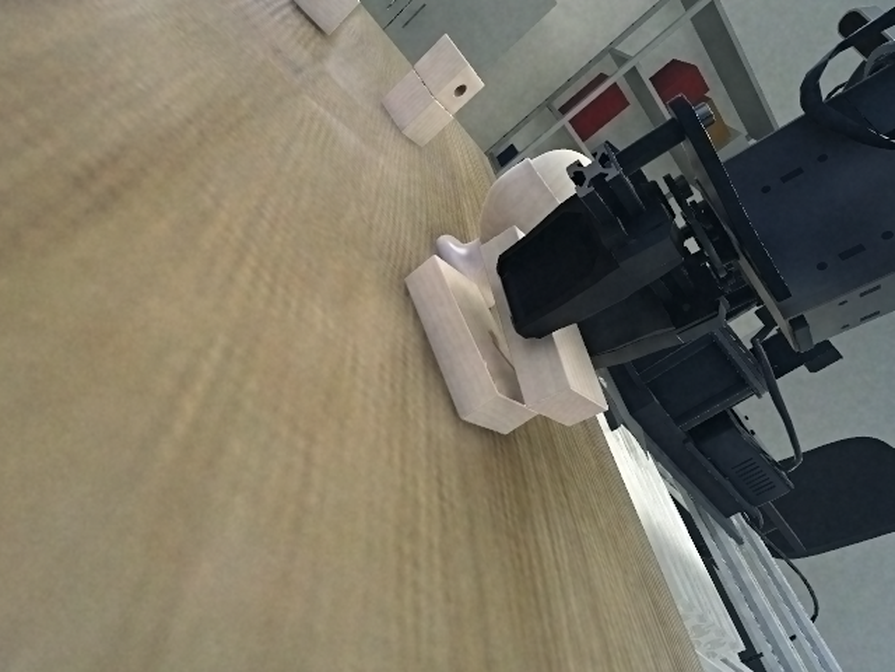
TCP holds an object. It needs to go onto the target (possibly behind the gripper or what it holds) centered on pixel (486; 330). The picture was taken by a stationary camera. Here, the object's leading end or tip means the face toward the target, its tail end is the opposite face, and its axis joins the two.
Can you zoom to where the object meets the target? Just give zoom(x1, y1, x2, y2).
zoom(380, 210, 710, 540)
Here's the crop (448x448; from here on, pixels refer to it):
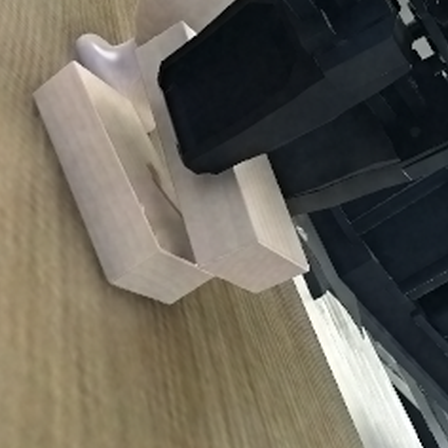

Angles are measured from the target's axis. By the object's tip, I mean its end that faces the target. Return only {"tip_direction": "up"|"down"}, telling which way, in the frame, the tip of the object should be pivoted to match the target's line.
{"tip_direction": "down"}

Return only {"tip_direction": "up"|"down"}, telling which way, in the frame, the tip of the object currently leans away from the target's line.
{"tip_direction": "up"}
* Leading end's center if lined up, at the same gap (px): (176, 139)

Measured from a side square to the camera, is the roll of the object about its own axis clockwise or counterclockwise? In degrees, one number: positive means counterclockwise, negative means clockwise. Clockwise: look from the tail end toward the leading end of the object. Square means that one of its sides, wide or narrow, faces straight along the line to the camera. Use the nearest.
-30
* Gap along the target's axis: 10.5 mm
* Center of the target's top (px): (144, 163)
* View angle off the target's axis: 74°
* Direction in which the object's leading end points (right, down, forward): [-0.79, 0.44, 0.43]

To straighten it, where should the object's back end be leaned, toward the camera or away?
It should be leaned away from the camera.

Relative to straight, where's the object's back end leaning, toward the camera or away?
It's leaning toward the camera.
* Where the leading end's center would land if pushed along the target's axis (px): (158, 193)
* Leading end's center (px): (192, 169)
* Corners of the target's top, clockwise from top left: (72, 57), (131, 100), (220, 276), (160, 249)

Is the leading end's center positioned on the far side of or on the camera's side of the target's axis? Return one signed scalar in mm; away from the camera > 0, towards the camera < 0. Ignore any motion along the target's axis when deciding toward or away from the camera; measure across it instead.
-5.4
